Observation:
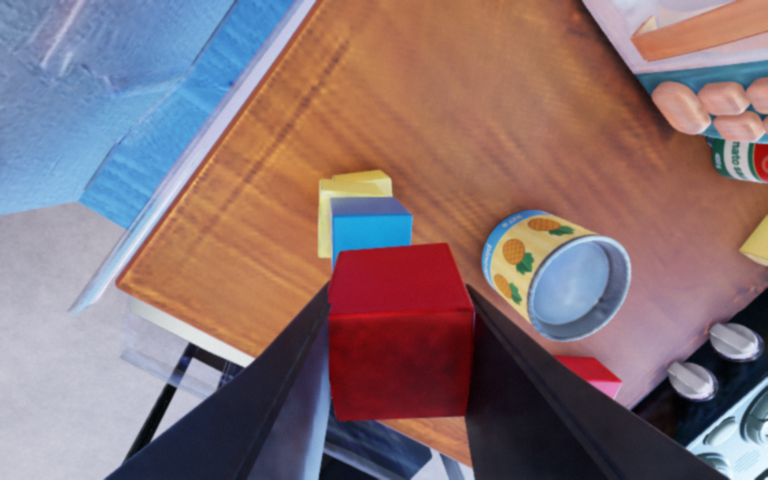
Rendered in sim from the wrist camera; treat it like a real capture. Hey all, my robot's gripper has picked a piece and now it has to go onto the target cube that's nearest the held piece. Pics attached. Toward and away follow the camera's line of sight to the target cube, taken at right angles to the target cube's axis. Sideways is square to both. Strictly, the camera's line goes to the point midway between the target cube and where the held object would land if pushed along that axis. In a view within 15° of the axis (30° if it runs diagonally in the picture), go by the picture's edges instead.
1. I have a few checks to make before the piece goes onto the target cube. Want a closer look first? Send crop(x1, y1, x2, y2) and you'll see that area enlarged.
crop(240, 150, 530, 440)
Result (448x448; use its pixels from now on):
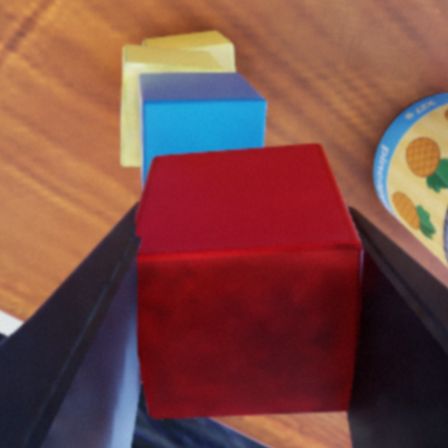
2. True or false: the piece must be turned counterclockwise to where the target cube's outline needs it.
False
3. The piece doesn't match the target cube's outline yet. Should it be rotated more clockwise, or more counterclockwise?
It should be rotated more clockwise.
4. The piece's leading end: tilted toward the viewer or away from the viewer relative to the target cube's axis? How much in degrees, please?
0°
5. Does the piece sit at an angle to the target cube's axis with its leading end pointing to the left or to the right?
Right
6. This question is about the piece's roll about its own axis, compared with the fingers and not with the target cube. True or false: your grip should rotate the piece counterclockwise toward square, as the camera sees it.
False
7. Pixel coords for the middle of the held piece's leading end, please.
(241, 219)
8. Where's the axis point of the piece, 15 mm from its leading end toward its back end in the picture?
(244, 272)
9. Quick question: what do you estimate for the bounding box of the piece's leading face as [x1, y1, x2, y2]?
[150, 141, 324, 287]
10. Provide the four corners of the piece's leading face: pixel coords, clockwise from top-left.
(150, 152), (324, 141), (323, 278), (170, 287)
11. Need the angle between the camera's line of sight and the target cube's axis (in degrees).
24°
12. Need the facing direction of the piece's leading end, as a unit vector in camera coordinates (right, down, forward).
[0.00, -0.42, 0.91]
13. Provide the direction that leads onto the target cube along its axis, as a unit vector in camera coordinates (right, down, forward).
[-0.19, -0.34, 0.92]
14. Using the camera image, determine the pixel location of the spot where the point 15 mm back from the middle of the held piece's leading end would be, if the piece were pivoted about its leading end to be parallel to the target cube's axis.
(262, 265)
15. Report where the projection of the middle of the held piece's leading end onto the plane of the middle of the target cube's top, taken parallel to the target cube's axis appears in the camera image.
(212, 157)
